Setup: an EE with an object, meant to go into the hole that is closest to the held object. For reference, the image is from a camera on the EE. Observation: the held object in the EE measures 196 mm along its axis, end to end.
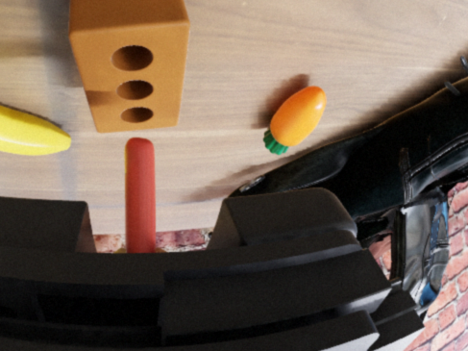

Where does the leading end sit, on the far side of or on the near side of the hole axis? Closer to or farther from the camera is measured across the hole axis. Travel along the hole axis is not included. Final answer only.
far side
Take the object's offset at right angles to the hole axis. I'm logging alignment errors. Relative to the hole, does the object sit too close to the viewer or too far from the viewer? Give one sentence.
It sits too far from the viewer.
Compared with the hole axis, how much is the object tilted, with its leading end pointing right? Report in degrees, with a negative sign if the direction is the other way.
+8
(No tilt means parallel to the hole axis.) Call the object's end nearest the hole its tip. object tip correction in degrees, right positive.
-8
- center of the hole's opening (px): (134, 90)
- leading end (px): (139, 139)
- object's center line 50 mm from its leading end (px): (132, 236)
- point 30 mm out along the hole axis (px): (139, 141)
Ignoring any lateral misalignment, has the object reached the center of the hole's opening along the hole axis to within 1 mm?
no
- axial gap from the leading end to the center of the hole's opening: 27 mm
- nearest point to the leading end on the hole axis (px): (138, 136)
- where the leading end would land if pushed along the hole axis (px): (134, 95)
